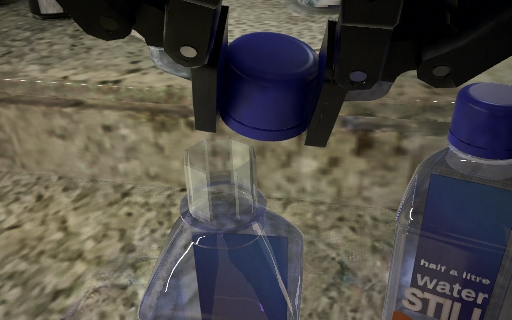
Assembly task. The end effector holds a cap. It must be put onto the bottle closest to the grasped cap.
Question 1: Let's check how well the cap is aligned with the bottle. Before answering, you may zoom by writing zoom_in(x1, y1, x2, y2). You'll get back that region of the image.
zoom_in(100, 0, 370, 270)
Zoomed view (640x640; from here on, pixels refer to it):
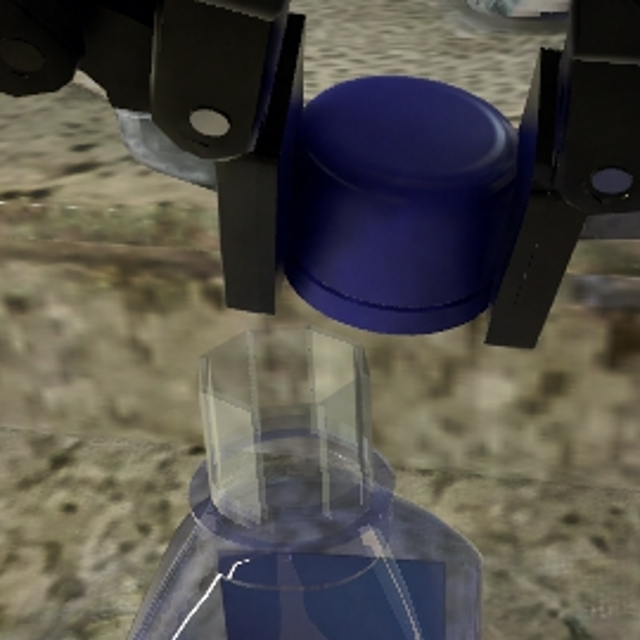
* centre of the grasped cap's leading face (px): (391, 262)
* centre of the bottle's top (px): (282, 366)
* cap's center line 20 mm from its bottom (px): (409, 141)
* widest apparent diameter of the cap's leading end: 220 px
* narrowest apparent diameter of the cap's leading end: 132 px
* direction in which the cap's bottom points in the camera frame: [-0.11, 0.73, 0.68]
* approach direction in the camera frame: [0.02, 0.86, 0.51]

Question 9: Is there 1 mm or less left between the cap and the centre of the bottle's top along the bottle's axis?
no
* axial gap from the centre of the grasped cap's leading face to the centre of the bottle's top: 13.7 mm
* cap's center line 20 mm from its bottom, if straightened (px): (388, 127)
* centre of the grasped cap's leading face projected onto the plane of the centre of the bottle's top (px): (392, 346)
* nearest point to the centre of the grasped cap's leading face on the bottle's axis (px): (276, 280)

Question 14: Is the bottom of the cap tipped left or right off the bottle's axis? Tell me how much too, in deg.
left, 7 degrees

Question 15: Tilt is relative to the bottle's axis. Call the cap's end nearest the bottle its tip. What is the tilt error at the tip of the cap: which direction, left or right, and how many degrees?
Left, 7°

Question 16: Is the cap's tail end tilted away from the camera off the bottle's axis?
no

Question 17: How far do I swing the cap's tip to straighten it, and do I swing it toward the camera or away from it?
13°, toward the camera

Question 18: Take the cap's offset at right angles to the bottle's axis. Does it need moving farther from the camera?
No.

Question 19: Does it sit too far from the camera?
Yes.
